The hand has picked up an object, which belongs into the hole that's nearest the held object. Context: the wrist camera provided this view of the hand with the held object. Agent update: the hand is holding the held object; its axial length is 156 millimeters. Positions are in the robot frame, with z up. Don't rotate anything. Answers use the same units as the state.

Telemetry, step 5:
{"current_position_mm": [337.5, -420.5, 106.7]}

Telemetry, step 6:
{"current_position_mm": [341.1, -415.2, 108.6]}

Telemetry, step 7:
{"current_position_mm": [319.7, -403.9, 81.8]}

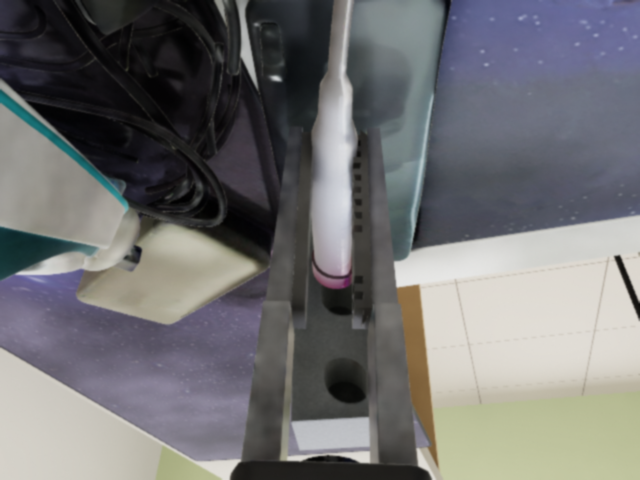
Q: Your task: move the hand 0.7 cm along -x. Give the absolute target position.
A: [312.7, -403.9, 81.8]
